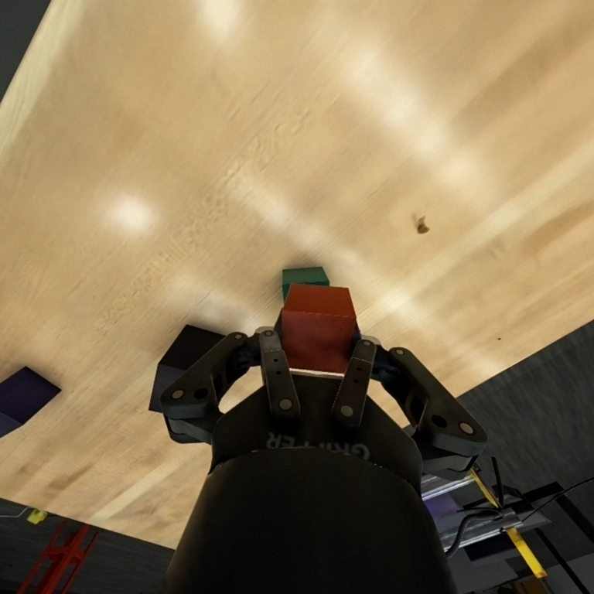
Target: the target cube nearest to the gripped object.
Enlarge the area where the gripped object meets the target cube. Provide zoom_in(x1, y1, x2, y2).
zoom_in(260, 240, 380, 360)
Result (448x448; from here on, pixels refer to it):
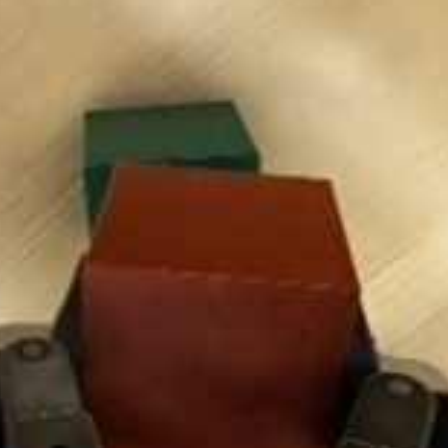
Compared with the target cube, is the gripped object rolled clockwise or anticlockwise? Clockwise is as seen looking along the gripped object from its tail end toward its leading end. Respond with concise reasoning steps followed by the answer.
Across its leading end, its midline runs from [113, 256] to [317, 273]
Matched to the target cube, that would run from [113, 264] to [318, 264]
So it's rolled about 6° clockwise
Final answer: Clockwise
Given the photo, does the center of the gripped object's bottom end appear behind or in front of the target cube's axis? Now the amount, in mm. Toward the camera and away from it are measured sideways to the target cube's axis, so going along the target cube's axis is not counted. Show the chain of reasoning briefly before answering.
Leading end at [214, 264], target cube at [175, 240]
Gap along the axis ≈ 13.1 mm
Pushed straight on, it lands at [207, 240]
Its miss has a component of 7.8 px away from the viewer
Scale that way ≈ 3.44 px/mm
Offset = 7.8 / 3.44 = 2.3 mm
Final answer: Behind, 2.3 mm
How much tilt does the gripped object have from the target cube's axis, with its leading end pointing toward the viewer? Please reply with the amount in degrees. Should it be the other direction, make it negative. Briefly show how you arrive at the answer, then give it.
If it were straight, the gripped object would be seen about 30° from end-on
It's seen about 28° from end-on
Its tail end leans 30 - 28 = 2° toward the viewer, so its leading end points away from the viewer
Final answer: -2
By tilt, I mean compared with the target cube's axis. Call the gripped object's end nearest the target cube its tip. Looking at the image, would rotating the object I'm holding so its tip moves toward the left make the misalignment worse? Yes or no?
No
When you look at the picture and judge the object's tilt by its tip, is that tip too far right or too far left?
The tip is too far right.
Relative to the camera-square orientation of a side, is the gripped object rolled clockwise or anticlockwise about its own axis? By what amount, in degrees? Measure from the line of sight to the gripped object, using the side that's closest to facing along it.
Clockwise, 3°
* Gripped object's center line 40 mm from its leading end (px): [211, 359]
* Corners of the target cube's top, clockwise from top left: [81, 166], [262, 153], [261, 307], [95, 321]
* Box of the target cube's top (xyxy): [81, 153, 262, 321]
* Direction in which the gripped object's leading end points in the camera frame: [0.10, -0.42, 0.90]
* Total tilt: 9°
